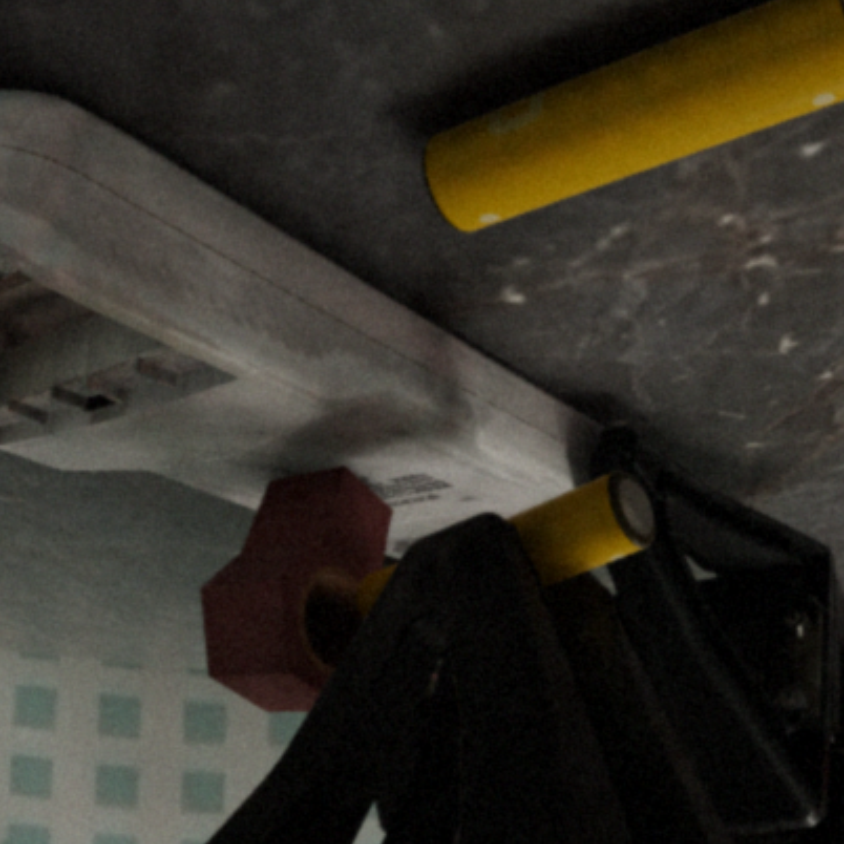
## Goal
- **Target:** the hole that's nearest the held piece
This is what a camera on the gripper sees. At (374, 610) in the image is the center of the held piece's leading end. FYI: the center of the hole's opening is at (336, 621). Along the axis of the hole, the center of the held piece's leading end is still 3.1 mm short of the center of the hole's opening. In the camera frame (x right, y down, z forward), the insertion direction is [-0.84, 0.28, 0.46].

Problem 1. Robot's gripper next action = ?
Tilt the held piece's tail end 11° down in the image and 3° farther from the camera, pivoting on its leading end. Shift the held piece 1.1 mm down in the image and 5.0 mm closer to the camera. Then guide it straight in.
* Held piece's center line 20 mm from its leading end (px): (486, 568)
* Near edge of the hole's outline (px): (304, 624)
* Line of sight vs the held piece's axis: 51°
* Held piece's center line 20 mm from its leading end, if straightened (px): (496, 595)
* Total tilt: 11°
